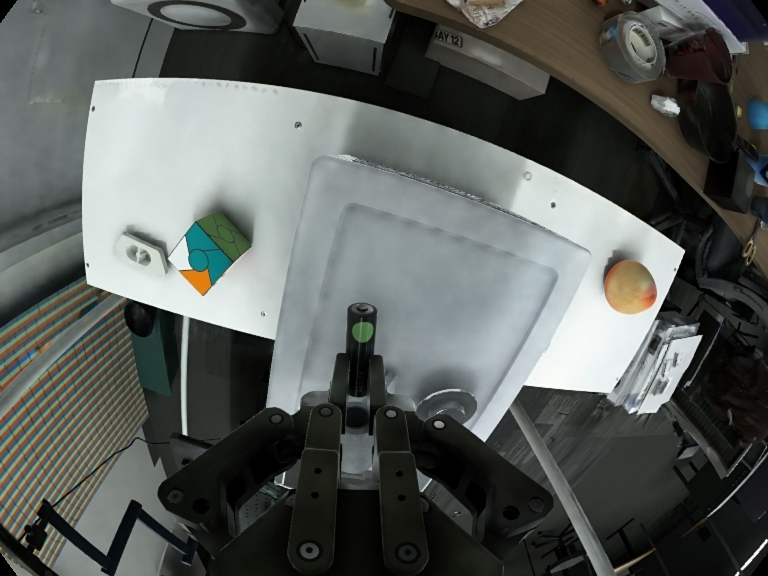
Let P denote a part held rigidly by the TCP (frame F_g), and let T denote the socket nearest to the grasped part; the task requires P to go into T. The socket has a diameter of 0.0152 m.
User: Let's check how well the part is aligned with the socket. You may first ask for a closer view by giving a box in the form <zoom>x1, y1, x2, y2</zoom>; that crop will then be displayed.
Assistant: <zoom>290, 290, 480, 480</zoom>
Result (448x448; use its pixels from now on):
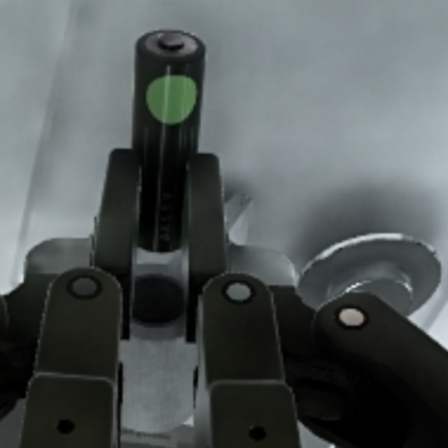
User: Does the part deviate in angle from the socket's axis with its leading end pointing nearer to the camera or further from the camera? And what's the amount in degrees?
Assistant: 0°
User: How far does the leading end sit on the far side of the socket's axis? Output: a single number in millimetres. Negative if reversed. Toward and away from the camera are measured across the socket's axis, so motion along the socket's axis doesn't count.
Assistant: +8
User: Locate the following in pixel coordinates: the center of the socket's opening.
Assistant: [154, 300]
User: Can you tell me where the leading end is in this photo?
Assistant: [159, 234]
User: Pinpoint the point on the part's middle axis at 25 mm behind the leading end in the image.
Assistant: [164, 146]
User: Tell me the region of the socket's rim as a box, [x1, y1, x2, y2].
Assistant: [122, 277, 187, 324]
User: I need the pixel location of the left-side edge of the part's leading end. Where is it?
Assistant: [128, 232]
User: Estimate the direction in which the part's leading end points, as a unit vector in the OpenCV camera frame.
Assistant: [-0.09, 0.91, 0.40]
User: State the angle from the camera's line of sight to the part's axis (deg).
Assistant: 48
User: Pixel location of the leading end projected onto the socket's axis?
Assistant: [157, 258]
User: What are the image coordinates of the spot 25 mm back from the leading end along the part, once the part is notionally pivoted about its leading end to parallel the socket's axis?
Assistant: [165, 146]
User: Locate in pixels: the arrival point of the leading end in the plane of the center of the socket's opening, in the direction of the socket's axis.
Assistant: [157, 275]
